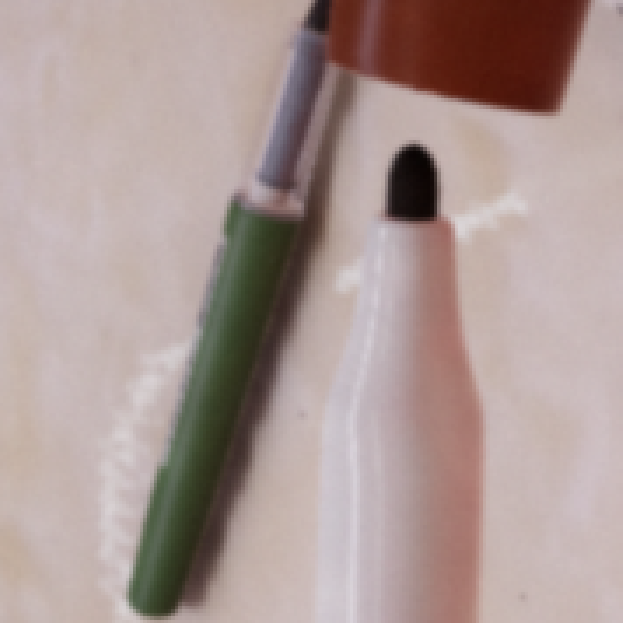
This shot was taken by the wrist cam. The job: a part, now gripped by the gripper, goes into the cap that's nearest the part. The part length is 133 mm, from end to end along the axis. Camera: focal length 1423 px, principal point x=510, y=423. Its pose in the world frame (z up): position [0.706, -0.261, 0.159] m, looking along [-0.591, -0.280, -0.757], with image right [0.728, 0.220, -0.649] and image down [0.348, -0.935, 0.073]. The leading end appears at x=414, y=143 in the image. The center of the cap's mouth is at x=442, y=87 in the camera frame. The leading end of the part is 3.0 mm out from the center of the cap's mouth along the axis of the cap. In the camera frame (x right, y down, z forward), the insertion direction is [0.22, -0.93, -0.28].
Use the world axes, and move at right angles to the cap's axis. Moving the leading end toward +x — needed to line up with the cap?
yes

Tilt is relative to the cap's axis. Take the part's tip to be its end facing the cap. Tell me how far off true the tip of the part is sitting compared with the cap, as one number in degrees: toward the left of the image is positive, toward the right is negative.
10°

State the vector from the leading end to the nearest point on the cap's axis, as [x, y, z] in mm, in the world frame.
[2.4, 0.0, 1.4]

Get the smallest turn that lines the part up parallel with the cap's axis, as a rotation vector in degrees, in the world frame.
[-7, 0, -7]

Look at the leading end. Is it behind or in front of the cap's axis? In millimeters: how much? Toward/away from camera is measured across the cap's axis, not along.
Unclear from this view: somewhere between 0 mm and 10 mm behind. I'd look again from closer, or from another side.
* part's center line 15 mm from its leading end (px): x=404, y=448
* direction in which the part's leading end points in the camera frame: [0.05, -0.95, -0.30]
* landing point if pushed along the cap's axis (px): x=427, y=80
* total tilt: 10 degrees
